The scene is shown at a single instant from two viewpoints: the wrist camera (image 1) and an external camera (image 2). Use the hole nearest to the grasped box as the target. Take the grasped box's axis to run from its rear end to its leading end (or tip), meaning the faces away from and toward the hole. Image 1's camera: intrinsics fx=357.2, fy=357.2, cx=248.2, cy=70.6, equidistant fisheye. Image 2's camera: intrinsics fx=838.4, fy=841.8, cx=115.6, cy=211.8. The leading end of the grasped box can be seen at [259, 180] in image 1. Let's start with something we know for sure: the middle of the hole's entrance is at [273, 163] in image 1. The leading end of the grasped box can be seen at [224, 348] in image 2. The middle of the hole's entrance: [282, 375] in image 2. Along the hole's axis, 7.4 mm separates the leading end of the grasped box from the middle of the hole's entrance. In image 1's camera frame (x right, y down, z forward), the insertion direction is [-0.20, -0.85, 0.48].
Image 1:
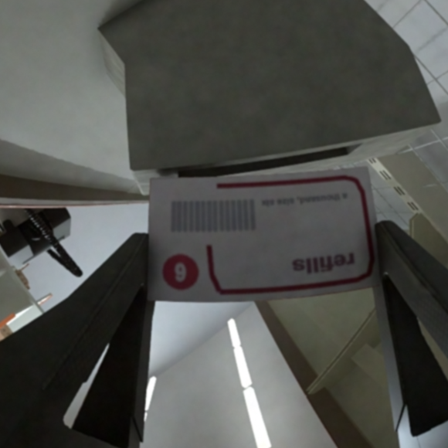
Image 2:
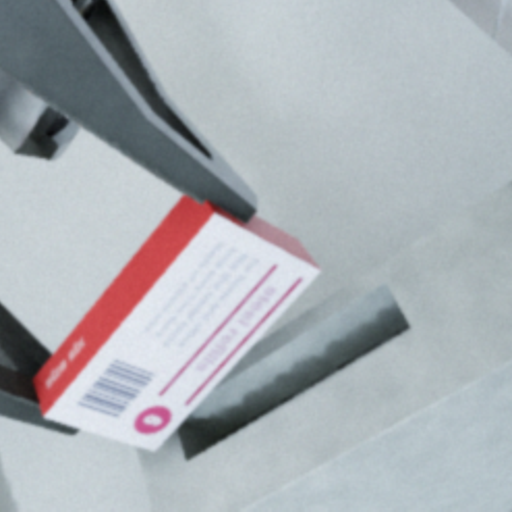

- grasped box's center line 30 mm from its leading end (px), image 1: [266, 277]

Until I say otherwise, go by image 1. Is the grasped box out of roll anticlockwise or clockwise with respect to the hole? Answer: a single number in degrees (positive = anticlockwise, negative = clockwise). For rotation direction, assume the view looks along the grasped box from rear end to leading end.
+10
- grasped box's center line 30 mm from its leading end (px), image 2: [136, 311]

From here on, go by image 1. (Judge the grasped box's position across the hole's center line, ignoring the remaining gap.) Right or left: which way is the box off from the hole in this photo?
It's off to the left.
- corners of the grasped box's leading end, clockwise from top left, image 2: [298, 238], [322, 270], [155, 452], [140, 415]
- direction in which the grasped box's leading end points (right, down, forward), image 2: [0.76, 0.37, 0.53]
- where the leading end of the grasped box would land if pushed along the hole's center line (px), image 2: [240, 357]

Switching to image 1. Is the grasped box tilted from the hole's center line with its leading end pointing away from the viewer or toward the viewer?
away
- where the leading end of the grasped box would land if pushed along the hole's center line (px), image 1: [255, 158]
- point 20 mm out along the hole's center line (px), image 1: [286, 219]
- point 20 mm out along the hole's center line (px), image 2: [237, 347]

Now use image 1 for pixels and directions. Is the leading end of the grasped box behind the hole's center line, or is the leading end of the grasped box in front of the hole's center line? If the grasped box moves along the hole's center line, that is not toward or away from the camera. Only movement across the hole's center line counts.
in front

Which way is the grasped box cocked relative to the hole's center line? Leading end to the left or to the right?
right

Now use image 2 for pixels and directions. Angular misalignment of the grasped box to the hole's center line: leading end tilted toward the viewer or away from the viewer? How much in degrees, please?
toward, 7°

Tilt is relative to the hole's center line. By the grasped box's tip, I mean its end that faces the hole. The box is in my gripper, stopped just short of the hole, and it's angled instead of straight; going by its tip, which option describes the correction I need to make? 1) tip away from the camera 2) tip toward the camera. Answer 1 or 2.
1
